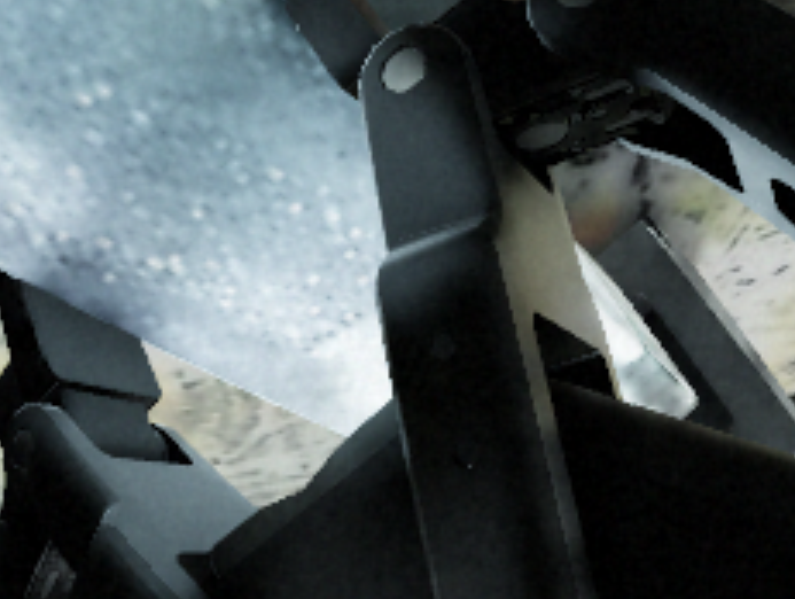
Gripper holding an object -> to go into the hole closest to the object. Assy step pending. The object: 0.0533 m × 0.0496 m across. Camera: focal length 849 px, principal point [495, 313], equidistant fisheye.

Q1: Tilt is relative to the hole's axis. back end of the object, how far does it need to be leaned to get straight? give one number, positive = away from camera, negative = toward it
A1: -3.8°

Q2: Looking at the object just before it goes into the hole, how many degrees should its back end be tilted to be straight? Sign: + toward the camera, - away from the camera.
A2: +3.8°

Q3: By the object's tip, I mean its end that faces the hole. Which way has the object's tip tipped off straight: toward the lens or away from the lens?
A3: Toward the lens, by 3.8°.

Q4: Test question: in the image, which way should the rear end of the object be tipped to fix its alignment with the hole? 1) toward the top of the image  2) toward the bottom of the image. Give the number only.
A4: 2

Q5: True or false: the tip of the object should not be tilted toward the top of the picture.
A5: False

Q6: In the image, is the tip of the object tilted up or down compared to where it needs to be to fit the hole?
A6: down
